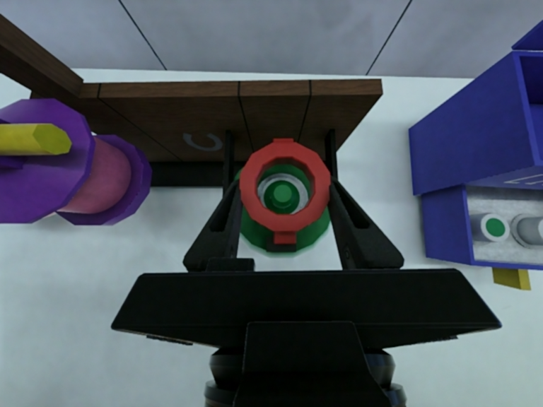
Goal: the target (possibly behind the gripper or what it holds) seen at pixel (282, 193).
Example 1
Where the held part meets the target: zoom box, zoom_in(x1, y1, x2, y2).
zoom_in(200, 120, 340, 260)
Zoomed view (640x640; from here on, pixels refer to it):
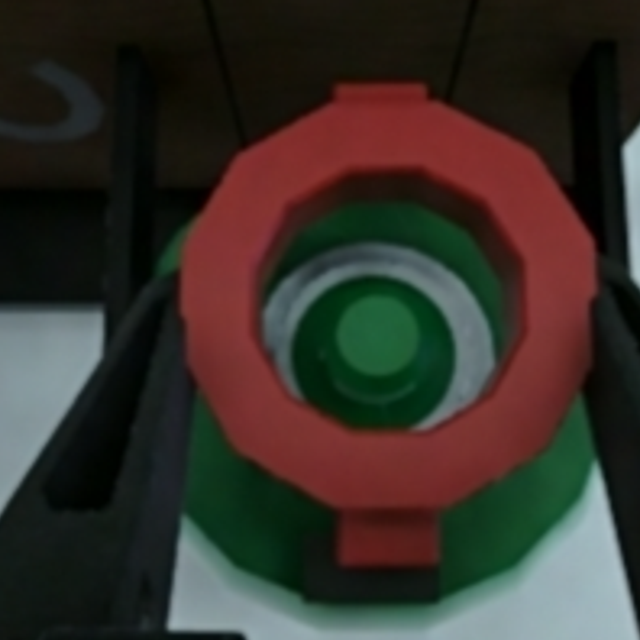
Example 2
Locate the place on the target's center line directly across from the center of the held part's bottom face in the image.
(379, 330)
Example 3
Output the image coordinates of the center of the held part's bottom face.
(382, 318)
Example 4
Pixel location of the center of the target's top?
(378, 334)
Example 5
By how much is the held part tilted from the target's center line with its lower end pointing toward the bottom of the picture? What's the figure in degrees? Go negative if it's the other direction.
-1.1
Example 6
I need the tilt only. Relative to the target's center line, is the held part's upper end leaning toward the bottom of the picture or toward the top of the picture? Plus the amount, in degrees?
1.1 deg down
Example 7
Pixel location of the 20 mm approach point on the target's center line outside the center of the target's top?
(385, 304)
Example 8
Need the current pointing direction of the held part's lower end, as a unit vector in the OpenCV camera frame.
[0.02, 0.14, 0.99]
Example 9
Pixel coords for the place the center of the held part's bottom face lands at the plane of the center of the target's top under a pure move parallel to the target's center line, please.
(381, 322)
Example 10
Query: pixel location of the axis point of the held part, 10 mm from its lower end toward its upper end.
(386, 303)
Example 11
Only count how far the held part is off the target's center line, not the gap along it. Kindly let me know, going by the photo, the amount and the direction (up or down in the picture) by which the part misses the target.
Up, 2.1 mm
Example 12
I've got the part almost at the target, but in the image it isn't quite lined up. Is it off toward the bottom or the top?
top
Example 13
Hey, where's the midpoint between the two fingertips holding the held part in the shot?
(382, 286)
